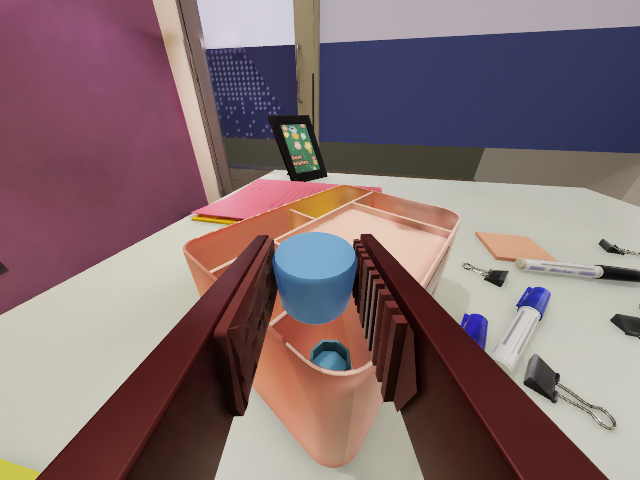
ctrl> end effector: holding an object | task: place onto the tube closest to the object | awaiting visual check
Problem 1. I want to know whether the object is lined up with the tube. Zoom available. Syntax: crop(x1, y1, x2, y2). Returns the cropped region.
crop(190, 220, 380, 410)
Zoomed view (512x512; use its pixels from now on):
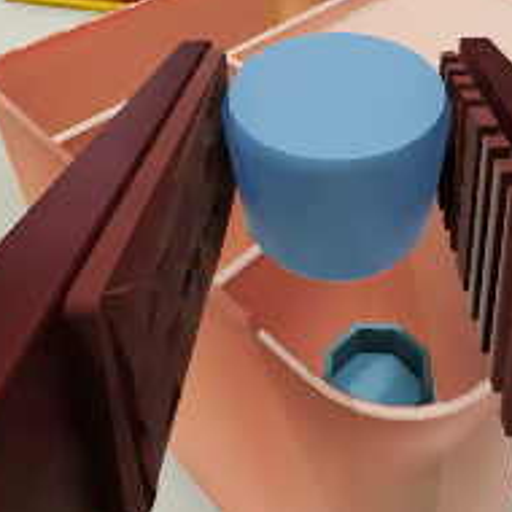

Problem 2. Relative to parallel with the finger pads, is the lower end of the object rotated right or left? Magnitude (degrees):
0.0°

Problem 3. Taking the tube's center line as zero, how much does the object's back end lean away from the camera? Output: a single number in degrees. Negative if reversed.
-1.5

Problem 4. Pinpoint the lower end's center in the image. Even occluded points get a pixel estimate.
(338, 207)

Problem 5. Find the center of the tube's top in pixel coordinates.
(378, 372)

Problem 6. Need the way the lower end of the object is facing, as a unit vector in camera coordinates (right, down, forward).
[-0.01, 0.85, 0.53]

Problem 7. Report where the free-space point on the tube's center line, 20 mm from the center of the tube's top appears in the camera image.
(382, 300)

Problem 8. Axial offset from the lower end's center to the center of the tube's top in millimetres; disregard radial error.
41 mm

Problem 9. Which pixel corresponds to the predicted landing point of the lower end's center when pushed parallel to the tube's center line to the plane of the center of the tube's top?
(338, 374)

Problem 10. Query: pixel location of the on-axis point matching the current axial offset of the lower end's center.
(388, 206)

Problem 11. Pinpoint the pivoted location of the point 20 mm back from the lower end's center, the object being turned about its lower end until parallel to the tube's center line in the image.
(338, 90)
